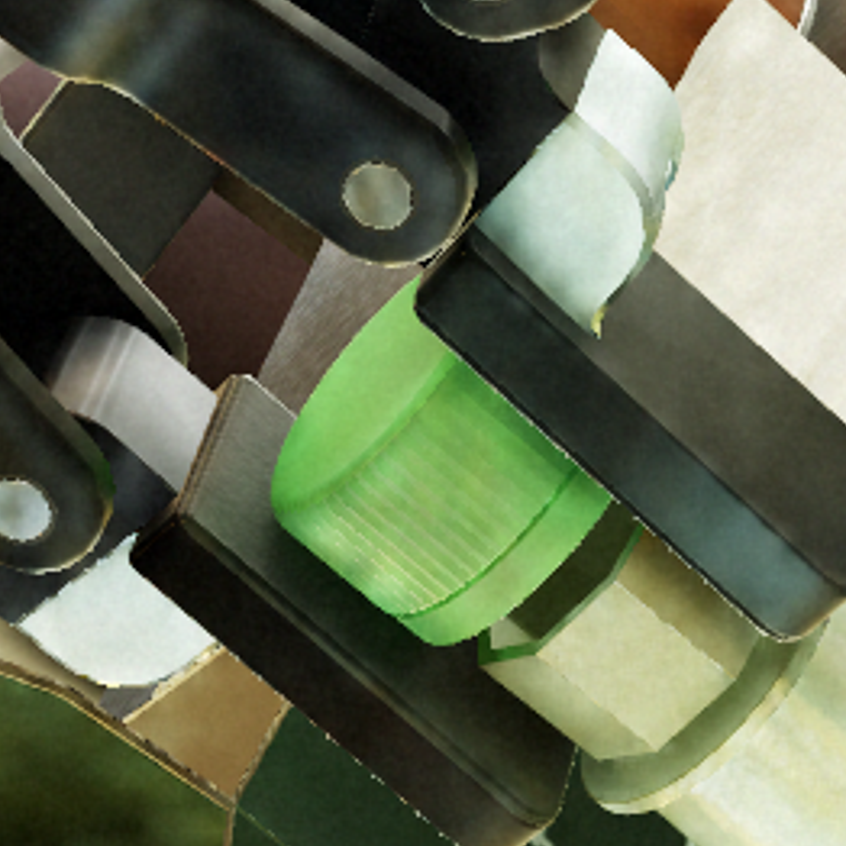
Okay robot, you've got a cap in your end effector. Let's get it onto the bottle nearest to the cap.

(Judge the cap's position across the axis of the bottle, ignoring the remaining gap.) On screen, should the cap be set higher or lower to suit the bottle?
lower
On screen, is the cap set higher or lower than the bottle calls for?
higher
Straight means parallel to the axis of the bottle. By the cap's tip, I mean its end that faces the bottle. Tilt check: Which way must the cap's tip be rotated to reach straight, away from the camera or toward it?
The tip must be rotated 3° away from the camera.
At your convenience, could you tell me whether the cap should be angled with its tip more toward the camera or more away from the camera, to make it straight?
Away
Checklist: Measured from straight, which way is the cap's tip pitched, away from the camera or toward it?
The tip is pitched 3° toward the camera.
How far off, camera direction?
1.6 mm too far from the camera.
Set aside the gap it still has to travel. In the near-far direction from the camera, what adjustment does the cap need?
Move it nearer the camera.
